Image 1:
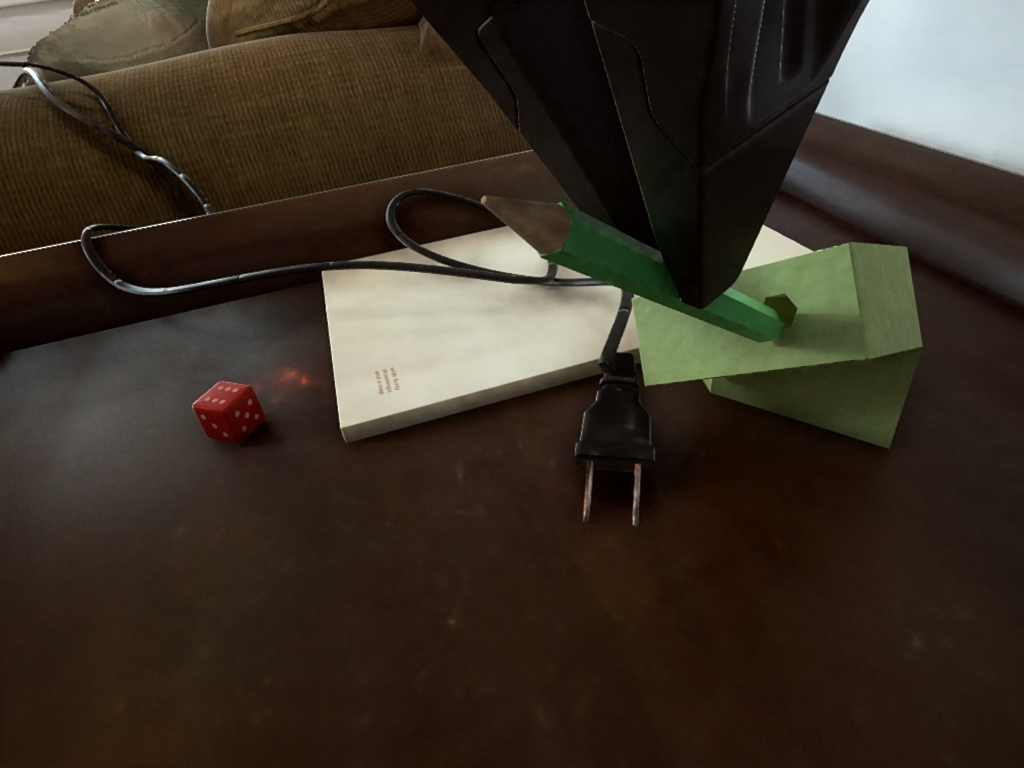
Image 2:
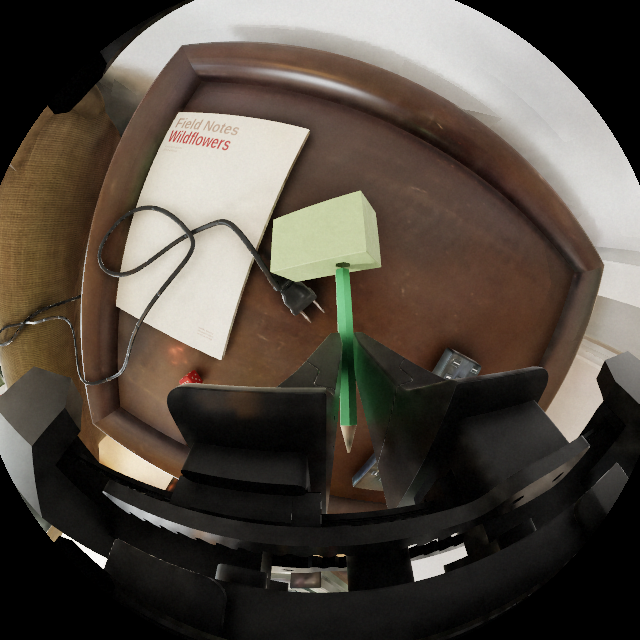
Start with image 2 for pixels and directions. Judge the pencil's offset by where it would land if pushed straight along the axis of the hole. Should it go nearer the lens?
Yes

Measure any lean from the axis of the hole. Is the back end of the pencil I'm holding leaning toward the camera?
Yes.

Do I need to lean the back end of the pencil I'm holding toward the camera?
No.
